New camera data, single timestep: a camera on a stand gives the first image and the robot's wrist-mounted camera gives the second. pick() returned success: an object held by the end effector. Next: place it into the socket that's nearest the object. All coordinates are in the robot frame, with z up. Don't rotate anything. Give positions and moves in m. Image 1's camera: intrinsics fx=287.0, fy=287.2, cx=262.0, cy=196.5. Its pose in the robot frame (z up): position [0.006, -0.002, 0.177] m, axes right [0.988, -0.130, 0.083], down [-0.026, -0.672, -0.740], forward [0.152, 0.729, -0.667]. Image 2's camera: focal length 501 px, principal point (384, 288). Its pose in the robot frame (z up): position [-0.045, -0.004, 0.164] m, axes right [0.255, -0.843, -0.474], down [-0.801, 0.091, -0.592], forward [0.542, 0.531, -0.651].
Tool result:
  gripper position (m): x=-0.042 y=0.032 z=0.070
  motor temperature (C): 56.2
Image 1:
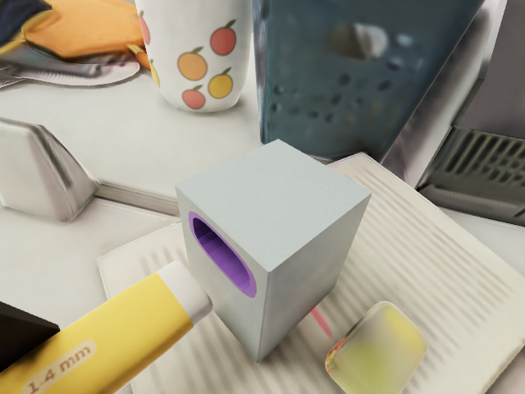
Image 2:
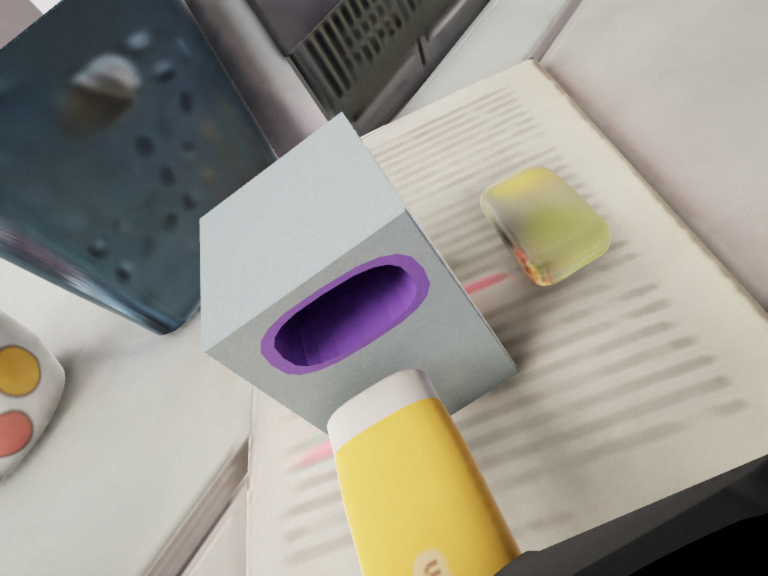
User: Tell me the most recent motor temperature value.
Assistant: 56.2 C
